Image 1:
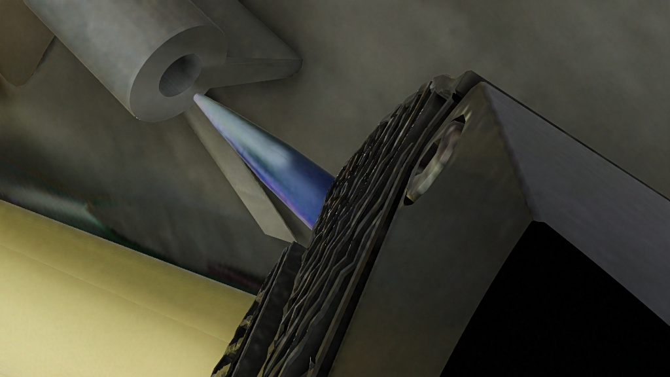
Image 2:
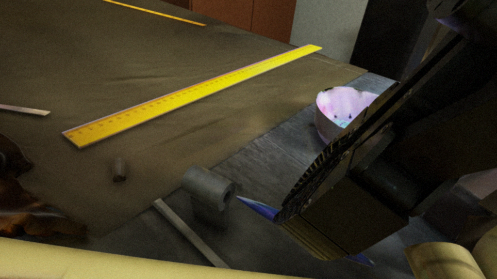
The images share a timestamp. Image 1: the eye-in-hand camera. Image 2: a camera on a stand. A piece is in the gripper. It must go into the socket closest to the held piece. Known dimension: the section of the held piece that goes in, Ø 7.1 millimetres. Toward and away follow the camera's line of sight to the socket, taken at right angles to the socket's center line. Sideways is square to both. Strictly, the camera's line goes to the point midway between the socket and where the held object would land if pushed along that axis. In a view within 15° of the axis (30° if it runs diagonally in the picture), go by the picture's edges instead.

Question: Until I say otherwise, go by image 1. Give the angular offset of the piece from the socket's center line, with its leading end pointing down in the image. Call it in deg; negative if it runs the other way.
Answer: +4

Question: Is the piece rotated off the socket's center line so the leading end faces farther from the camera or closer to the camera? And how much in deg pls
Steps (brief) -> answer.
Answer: If it were straight, the piece would be seen about 61° from end-on
It's seen about 62° from end-on
Its tail end leans 62 - 61 = 1° farther from the camera, so its leading end points closer to the camera
Answer: Closer, 1°

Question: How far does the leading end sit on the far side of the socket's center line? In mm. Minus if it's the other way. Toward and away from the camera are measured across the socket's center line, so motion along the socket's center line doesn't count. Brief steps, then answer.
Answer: Image 1: leading end at (196, 95), socket at (181, 75)
Image 2: leading end at (236, 196), socket at (227, 196)
Let g be the gap along the axis, d the offset away from image 1's camera, and s the offset downward in image 1
s ≈ 0.6 mm
In image 1 it looks 3.7 mm out along the axis: 0.86 g + 0.52 d = 3.7
In image 2 it looks -2.8 mm across the axis (down is positive): 0.91 d + 0.42 s = -2.8
Solving: g = 6.3 mm, d = -3.4 mm
Answer: -3.4
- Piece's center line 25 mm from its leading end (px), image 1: (314, 195)
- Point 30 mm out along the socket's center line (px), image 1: (306, 198)
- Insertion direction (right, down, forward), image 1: [-0.70, -0.67, 0.24]
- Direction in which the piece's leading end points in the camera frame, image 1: [-0.75, -0.62, 0.22]
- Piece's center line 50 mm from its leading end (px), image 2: (311, 234)
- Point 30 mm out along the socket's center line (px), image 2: (268, 218)
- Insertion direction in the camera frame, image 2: [-0.86, -0.35, 0.37]
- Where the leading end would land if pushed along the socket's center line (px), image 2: (228, 192)
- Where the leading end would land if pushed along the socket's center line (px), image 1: (170, 70)

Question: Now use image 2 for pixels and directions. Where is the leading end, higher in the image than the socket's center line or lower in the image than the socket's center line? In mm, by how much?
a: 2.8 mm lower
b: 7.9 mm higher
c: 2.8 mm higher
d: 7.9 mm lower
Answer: c

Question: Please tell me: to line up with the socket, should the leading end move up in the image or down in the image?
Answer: Down

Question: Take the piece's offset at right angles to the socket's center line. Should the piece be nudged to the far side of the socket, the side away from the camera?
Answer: Yes
